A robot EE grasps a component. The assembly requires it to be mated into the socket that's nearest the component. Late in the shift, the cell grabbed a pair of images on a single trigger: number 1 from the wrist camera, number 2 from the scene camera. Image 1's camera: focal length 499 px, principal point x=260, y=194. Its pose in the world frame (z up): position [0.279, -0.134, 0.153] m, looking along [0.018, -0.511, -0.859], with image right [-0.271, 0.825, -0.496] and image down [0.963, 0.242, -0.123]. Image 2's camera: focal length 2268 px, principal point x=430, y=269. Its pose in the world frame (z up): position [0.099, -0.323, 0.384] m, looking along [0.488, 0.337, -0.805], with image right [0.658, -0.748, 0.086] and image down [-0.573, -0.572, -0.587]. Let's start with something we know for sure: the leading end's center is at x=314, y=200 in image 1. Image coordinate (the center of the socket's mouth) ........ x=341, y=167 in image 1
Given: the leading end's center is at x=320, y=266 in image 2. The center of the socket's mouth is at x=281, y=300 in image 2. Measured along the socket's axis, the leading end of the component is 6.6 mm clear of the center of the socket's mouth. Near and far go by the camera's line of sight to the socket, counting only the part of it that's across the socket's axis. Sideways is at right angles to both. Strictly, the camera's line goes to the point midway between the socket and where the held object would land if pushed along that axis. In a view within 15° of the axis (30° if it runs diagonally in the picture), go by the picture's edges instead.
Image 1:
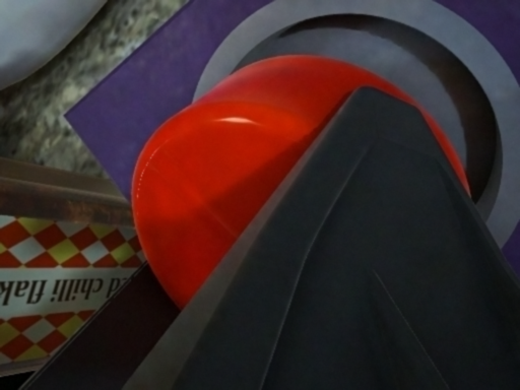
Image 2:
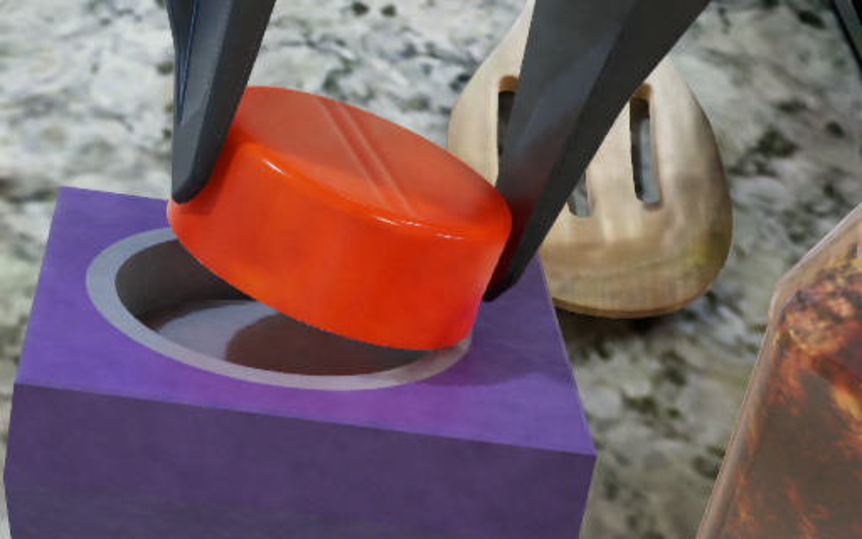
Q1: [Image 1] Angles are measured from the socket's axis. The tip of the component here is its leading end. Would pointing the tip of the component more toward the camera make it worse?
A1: Yes
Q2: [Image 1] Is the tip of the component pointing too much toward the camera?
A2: Yes
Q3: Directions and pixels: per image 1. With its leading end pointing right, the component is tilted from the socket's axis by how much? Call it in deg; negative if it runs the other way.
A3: +5
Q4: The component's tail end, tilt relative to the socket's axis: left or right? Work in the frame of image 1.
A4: left
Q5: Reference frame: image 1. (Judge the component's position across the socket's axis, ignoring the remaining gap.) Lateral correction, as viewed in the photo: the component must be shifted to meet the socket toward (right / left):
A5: Right
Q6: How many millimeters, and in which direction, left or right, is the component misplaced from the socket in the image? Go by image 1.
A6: 1 mm, left
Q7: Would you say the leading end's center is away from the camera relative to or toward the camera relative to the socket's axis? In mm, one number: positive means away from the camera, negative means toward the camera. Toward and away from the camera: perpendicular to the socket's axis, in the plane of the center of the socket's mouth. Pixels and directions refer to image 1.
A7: +6
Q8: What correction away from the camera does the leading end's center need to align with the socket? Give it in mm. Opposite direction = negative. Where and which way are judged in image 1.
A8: -6
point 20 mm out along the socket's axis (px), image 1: x=319, y=209
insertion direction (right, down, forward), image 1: [0.32, -0.39, 0.86]
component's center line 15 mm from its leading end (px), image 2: x=351, y=191
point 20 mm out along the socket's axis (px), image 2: x=298, y=195
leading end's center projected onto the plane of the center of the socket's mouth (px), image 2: x=314, y=301
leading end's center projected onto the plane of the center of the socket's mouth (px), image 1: x=322, y=187
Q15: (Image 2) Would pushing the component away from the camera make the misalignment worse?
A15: Yes
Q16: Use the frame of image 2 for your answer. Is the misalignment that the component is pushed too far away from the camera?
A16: Yes
